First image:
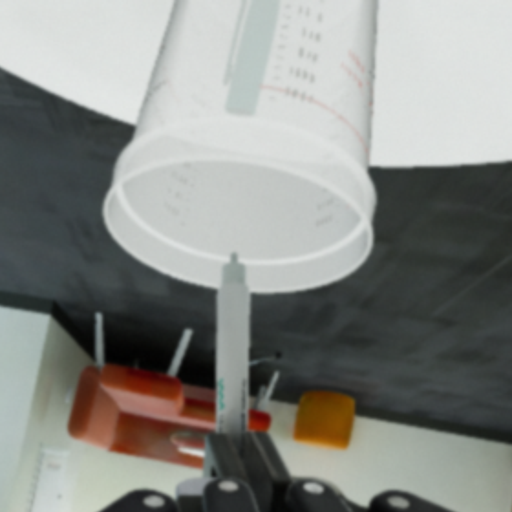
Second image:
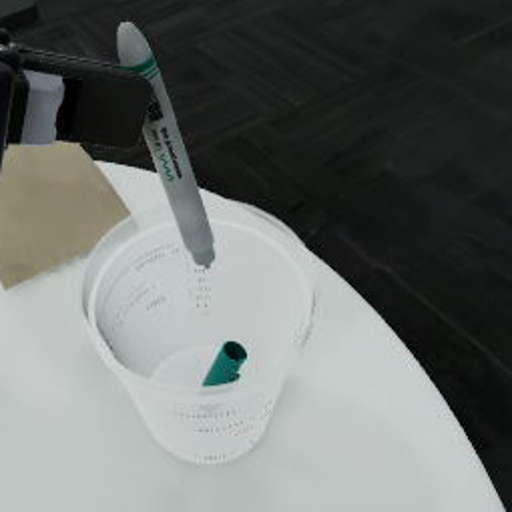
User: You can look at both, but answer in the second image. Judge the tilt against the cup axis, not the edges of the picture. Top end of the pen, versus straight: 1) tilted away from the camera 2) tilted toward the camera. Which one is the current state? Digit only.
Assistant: 1

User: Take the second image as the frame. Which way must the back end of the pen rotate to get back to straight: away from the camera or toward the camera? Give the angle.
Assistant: Toward the camera, 4°

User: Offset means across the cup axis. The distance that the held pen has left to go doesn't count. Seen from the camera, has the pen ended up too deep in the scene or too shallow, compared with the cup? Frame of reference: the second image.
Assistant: Too deep

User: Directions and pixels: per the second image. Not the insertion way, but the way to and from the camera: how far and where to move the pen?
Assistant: 5 mm closer to the camera

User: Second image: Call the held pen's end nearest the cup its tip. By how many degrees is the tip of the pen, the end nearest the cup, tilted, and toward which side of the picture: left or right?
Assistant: 11° to the right

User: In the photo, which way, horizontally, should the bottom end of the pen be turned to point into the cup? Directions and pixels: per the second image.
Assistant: Left

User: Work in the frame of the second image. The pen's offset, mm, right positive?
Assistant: 6 mm

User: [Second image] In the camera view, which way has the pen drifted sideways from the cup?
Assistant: To the right
